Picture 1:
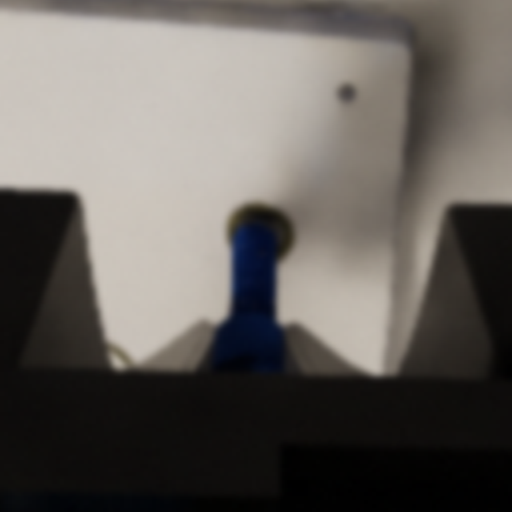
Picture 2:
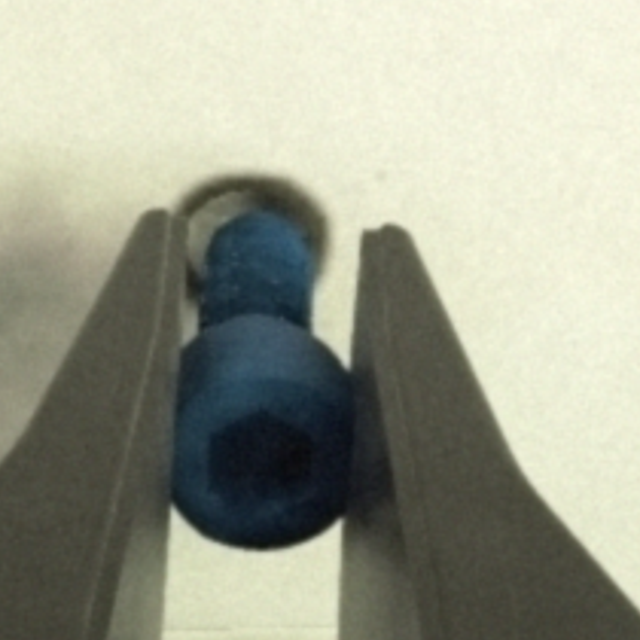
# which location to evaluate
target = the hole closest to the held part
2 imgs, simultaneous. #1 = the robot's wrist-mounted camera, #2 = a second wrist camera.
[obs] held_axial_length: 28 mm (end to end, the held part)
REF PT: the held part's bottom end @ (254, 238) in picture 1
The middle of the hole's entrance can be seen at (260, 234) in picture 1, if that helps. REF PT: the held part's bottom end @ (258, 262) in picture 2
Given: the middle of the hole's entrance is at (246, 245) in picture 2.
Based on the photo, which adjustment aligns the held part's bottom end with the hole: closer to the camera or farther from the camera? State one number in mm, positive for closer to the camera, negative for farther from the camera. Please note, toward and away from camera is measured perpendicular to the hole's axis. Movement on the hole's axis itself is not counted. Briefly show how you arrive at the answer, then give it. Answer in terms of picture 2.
Picture 2: leading end at (258, 262), hole at (246, 245)
Picture 1: leading end at (254, 238), hole at (260, 234)
Let g be the gap along the axis, d the offset away from picture 2's camera, and s the offset to the right in picture 2
s ≈ 0.7 mm
In picture 2 it looks 1.3 mm out along the axis: 0.59 g + 0.8 d = 1.3
In picture 1 it looks 0.8 mm out along the axis: 0.6 g - 0.76 d + 0.24 s = 0.8
Solving: g = 1.6 mm, d = 0.4 mm
Answer: 0.4

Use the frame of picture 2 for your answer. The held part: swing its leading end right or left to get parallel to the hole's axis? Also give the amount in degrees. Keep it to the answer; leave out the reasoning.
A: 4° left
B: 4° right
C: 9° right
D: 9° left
A

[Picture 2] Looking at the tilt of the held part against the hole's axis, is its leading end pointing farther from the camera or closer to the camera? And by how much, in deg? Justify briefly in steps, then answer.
If it were straight, the held part would be seen about 37° from end-on
It's seen about 27° from end-on
Its back end leans 37 - 27 = 10° closer to the camera, so its leading end points farther from the camera
Answer: 10° farther

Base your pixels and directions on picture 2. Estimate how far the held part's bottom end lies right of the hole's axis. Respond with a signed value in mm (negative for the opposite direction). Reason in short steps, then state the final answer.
Leading end at (258, 262), hole at (246, 245)
Gap along the axis ≈ 1.6 mm
Pushed straight in, it lands at (256, 249)
Its miss has a component of 9.3 px right
Scale that way ≈ 13.9 px/mm
Offset = 9.3 / 13.9 = 0.7 mm
Answer: 0.7
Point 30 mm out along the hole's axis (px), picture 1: (235, 363)
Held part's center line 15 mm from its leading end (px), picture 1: (251, 310)
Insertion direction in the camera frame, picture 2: [-0.11, -0.60, 0.79]
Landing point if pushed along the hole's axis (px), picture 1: (256, 232)

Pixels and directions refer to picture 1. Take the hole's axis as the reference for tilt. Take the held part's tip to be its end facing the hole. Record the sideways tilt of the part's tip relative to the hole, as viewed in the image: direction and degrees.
Left, 7°

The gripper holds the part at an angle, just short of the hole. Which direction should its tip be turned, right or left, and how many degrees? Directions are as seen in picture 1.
Right, 7 degrees
